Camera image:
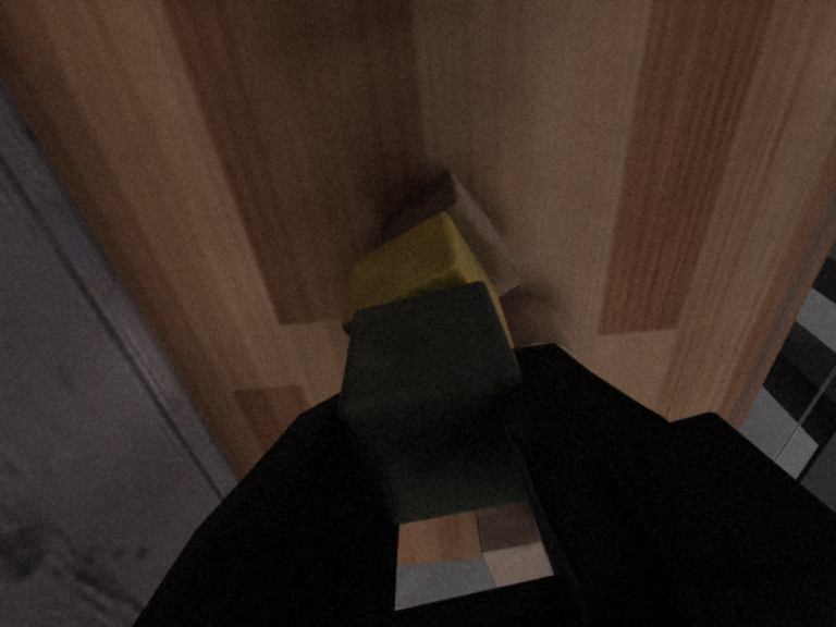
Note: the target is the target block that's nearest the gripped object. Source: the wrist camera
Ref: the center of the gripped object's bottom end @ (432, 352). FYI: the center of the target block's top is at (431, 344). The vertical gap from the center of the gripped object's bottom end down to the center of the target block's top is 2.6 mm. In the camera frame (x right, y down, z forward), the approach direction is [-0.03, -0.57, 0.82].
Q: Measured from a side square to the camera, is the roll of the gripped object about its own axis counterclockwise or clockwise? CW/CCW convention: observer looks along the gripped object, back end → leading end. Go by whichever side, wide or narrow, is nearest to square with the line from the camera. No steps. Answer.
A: counterclockwise

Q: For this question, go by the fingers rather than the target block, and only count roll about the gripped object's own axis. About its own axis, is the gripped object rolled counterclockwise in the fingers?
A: no

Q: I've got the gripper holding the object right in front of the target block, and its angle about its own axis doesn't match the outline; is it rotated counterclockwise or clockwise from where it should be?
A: It's rotated 19° clockwise from where it should be.

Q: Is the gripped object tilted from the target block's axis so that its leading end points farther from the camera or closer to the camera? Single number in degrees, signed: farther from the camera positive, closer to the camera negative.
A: +5

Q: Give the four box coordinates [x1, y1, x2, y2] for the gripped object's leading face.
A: [350, 277, 505, 414]

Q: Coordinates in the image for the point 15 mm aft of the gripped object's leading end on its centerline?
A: (438, 401)

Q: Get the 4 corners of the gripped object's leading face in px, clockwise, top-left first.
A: (350, 308), (485, 277), (505, 390), (388, 414)

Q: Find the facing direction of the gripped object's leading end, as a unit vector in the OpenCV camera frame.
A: [-0.04, -0.50, 0.86]

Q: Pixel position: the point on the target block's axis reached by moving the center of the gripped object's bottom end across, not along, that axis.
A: (432, 352)

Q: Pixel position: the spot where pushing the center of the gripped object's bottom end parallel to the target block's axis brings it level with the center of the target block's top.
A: (431, 344)

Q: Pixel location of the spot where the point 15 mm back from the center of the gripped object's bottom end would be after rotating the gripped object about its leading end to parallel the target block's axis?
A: (437, 406)
